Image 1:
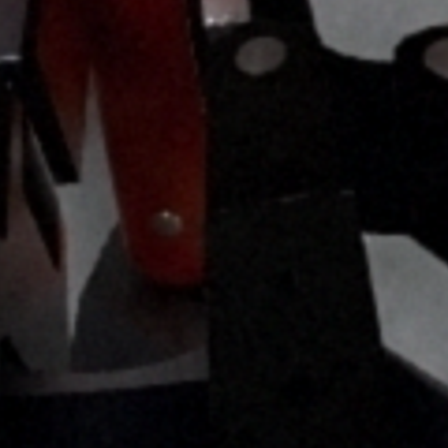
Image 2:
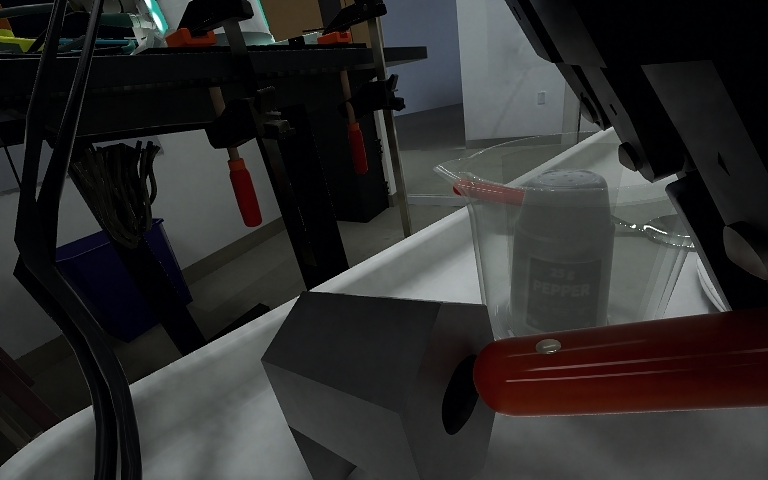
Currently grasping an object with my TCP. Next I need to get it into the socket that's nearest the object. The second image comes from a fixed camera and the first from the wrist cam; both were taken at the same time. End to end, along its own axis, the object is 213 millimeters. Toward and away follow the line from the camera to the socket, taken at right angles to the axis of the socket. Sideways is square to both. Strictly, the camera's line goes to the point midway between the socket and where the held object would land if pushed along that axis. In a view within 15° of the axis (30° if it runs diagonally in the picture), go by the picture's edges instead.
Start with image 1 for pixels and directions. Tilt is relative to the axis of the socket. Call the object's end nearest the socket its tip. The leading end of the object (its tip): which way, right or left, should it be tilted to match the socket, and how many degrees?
Left, 17°
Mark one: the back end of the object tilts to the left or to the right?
left
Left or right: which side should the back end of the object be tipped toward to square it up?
Right
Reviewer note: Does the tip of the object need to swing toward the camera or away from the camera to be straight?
The tip needs to swing 7° toward the camera.
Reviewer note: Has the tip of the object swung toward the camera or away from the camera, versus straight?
The tip has swung 7° away from the camera.
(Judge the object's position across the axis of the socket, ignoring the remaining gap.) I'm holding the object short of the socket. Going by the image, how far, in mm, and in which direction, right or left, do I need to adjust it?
4 mm, right
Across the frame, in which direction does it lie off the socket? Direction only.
left
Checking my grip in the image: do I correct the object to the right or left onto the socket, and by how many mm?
Right, 4 mm
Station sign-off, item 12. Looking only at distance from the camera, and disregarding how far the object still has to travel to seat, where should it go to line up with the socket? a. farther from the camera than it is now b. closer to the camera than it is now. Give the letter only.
a
